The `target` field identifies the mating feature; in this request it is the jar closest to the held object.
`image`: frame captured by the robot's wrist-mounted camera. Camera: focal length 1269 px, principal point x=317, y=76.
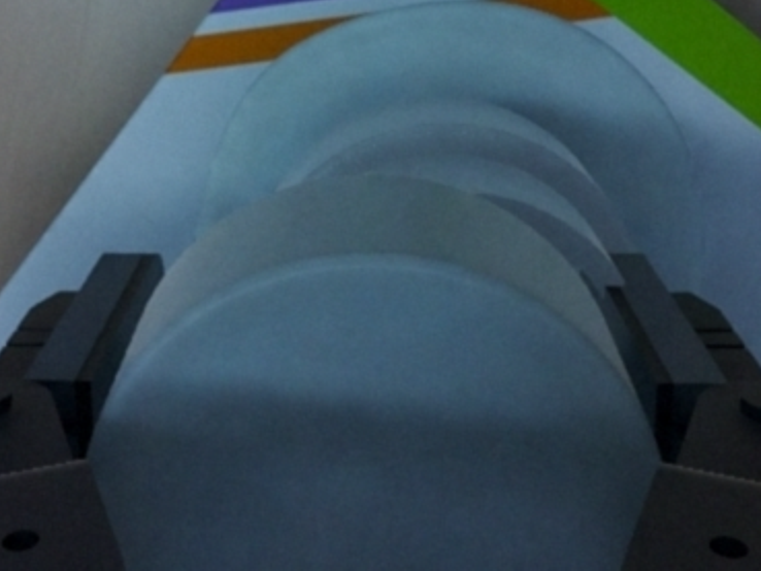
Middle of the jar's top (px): x=455, y=380
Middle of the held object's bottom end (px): x=371, y=409
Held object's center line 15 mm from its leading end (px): x=371, y=486
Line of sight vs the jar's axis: 23°
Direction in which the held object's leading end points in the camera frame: [0.04, -0.23, 0.97]
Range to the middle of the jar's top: 14.8 cm
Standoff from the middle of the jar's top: 7 mm

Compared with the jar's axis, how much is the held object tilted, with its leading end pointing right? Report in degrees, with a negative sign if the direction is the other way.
1

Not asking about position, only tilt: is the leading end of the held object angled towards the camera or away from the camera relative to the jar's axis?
Towards

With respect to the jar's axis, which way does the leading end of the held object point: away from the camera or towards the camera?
Towards
